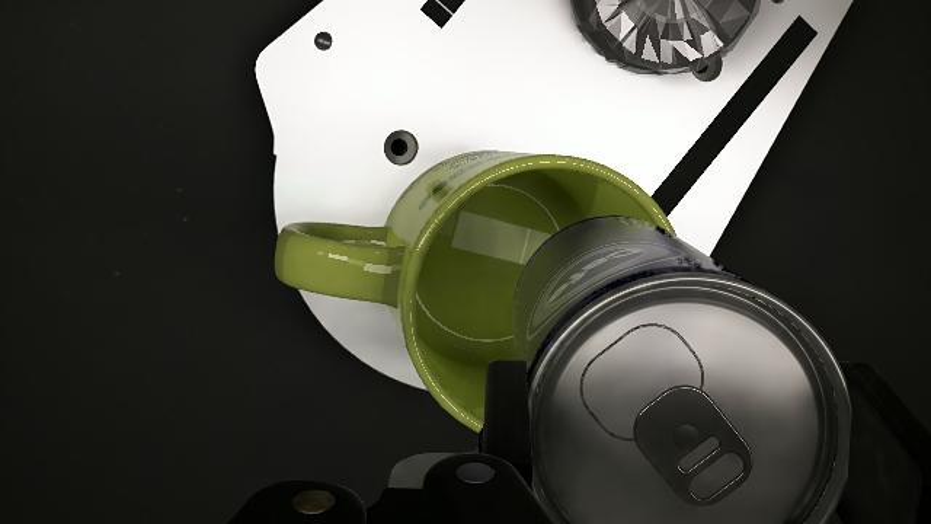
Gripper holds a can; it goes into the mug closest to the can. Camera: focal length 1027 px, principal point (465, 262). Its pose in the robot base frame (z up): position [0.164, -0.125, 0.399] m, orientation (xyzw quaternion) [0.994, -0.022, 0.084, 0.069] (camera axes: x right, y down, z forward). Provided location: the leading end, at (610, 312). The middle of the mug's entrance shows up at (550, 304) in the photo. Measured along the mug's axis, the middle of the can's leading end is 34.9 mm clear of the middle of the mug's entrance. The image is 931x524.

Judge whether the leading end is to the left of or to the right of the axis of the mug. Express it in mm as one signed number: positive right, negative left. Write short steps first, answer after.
Leading end at (610, 312), mug at (550, 304)
Gap along the axis ≈ 34.9 mm
Pushed straight in, it lands at (573, 290)
Its miss has a component of 23.0 px right
Scale that way ≈ 3.38 px/mm
Offset = 23.0 / 3.38 = 6.8 mm
Final answer: 6.8
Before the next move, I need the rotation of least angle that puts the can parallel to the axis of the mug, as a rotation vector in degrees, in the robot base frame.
[1, 12, 0]
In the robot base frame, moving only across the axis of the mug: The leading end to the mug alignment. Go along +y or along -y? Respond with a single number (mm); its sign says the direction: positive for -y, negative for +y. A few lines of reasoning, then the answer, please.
Move right ≈ -6.8 mm, along [1.00, -0.03, 0.00]
Move toward the bottom of the picture ≈ 3.8 mm, along [-0.03, -1.00, 0.00]
y: -6.8 × -0.03 + 3.8 × -1.0 = -3.6 mm
Final answer: 3.6
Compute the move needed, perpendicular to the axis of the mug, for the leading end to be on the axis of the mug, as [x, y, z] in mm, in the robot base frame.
[-6.9, -3.5, 0.0]
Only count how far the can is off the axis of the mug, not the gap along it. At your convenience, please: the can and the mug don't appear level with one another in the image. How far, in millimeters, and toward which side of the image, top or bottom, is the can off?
Toward the top, 3.8 mm
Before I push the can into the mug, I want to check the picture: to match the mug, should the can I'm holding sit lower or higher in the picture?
lower
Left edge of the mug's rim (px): (413, 308)
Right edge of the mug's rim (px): (681, 300)
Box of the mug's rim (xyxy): [414, 167, 680, 437]
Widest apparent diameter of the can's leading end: 197 px
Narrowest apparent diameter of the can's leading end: 192 px
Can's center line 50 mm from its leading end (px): (637, 356)
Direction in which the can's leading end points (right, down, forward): [0.03, -0.13, 0.99]
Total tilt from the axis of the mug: 12°
